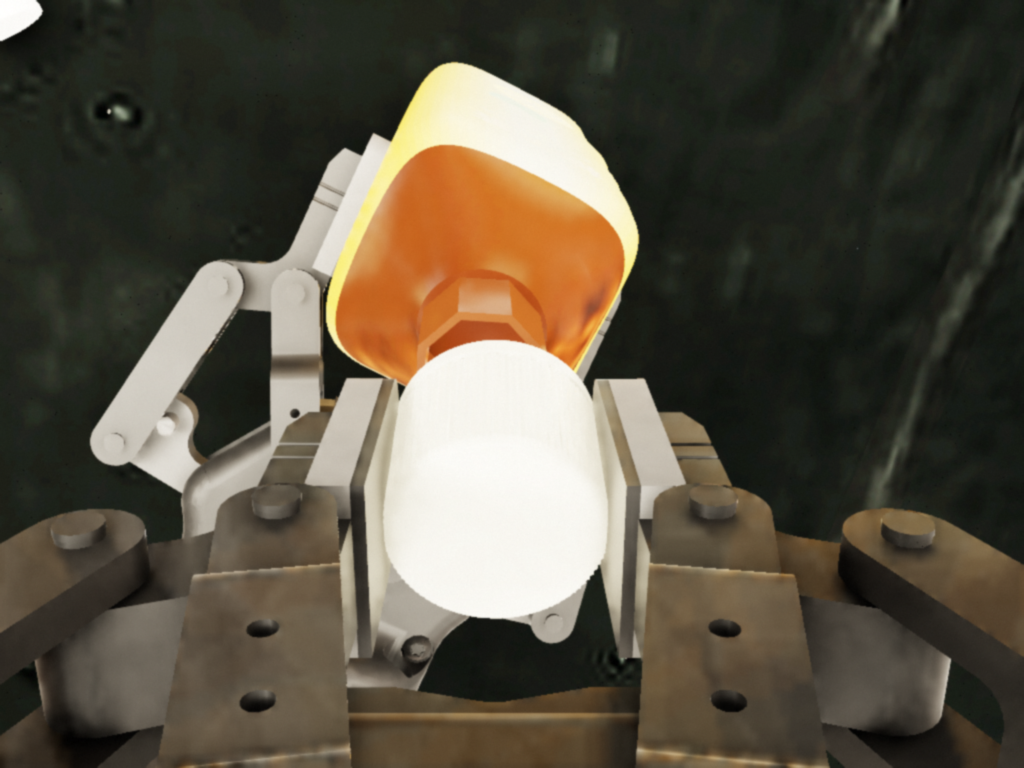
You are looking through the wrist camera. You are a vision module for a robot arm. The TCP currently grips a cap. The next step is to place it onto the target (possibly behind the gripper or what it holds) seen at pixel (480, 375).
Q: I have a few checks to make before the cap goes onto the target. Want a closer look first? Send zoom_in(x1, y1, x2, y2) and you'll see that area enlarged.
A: zoom_in(270, 240, 670, 640)
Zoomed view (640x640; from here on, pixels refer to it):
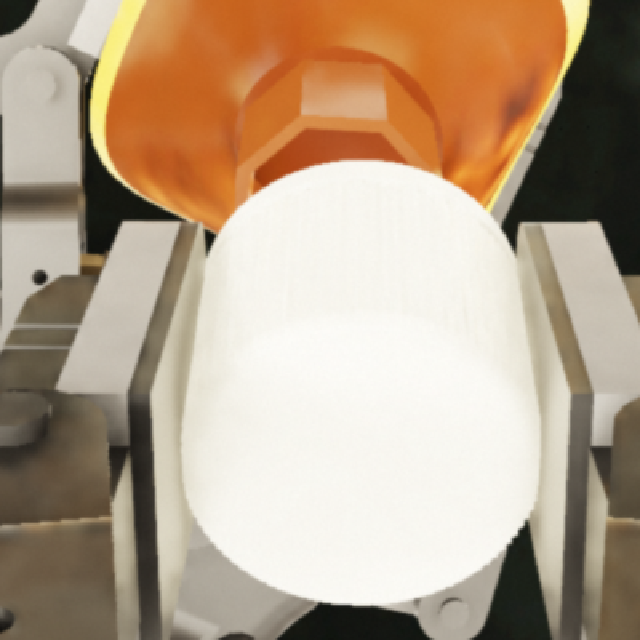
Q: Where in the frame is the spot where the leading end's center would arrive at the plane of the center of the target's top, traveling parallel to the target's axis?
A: (358, 195)
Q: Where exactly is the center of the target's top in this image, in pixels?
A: (336, 216)
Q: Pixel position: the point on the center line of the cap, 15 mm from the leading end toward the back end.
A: (361, 397)
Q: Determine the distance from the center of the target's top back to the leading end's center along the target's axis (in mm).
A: 28.3
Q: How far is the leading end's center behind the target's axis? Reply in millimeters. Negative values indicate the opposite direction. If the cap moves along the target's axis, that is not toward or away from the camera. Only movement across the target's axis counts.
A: -2.3
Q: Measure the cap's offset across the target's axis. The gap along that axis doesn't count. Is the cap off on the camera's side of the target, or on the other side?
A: the camera's side
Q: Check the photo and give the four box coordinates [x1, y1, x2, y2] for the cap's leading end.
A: [201, 159, 521, 430]
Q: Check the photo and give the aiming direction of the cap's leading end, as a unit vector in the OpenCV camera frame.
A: [-0.02, -0.50, 0.87]
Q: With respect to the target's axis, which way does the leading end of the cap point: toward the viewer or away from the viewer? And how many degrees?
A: 9° toward
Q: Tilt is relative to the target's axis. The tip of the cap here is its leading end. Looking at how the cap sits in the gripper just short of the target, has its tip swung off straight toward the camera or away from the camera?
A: Its tip has swung 9° toward the camera.
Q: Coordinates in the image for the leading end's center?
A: (361, 301)
